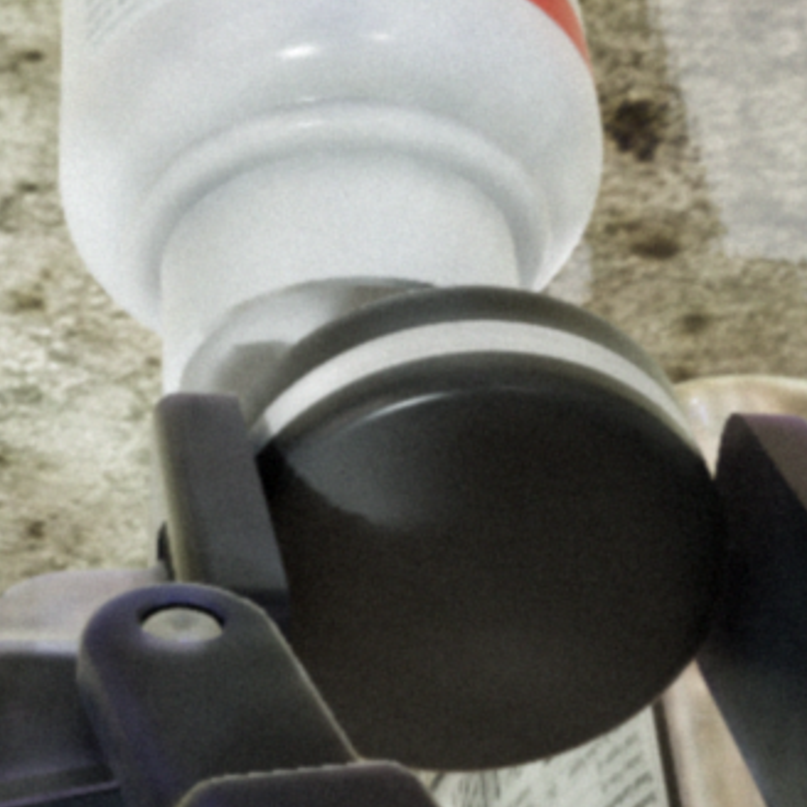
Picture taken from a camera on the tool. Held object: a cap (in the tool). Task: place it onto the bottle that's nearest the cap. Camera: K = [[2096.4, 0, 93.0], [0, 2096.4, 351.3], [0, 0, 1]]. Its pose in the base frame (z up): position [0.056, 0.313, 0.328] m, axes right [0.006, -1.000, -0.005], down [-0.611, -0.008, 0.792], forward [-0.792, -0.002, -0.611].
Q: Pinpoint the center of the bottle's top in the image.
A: (345, 393)
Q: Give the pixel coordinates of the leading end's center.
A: (450, 486)
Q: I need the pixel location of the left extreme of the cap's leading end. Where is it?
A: (213, 514)
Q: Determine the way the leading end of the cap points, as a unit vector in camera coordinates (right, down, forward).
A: [0.01, -0.54, 0.84]
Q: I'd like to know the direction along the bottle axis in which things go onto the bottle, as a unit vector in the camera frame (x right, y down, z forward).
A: [0.01, -0.79, 0.61]
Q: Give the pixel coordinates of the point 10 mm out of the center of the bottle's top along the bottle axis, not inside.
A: (353, 489)
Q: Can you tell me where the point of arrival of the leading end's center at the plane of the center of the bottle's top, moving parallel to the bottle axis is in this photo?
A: (439, 397)
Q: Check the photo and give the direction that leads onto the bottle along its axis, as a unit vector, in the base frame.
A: [0.00, 0.00, -1.00]
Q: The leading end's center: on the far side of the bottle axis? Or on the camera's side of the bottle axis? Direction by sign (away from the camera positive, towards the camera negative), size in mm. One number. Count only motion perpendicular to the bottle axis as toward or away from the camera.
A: +1.8
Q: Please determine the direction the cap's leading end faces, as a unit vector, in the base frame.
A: [-0.34, -0.01, -0.94]
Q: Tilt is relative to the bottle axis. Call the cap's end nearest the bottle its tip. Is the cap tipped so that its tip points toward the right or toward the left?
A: Its tip points toward the left.
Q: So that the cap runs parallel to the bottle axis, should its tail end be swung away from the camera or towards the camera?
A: Away
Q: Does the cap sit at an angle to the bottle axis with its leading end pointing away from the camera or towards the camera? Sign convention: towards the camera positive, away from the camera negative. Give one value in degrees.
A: -20
